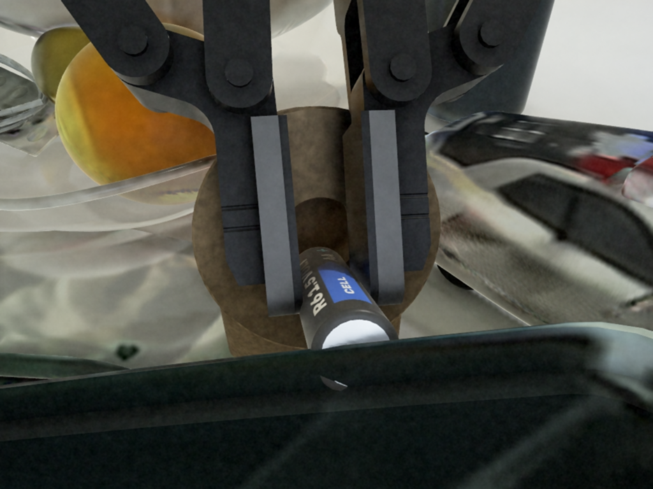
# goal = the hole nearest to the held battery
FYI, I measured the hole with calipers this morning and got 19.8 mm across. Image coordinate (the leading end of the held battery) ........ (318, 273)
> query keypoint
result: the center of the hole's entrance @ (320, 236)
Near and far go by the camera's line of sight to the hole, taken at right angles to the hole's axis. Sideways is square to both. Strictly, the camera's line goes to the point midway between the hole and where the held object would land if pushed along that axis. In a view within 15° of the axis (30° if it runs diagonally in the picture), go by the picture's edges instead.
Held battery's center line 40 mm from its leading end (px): (346, 331)
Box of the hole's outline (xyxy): [281, 197, 358, 273]
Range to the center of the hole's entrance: 12.9 cm
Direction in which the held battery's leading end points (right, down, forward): [-0.14, -0.19, 0.97]
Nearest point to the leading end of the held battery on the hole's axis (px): (323, 241)
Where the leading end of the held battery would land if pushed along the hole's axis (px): (315, 266)
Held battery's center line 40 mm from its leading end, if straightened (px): (344, 346)
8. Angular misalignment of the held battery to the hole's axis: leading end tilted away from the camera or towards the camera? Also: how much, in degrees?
Away, 3°
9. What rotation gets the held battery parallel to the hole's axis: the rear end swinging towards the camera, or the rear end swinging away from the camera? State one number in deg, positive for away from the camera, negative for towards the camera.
3
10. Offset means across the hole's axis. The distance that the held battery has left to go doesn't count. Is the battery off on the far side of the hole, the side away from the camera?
Yes
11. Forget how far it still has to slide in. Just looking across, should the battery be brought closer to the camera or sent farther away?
closer
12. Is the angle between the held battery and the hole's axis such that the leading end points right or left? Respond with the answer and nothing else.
Left
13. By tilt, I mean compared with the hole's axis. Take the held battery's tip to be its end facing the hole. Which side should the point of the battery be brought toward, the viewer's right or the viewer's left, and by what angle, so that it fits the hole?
The viewer's right, 2°
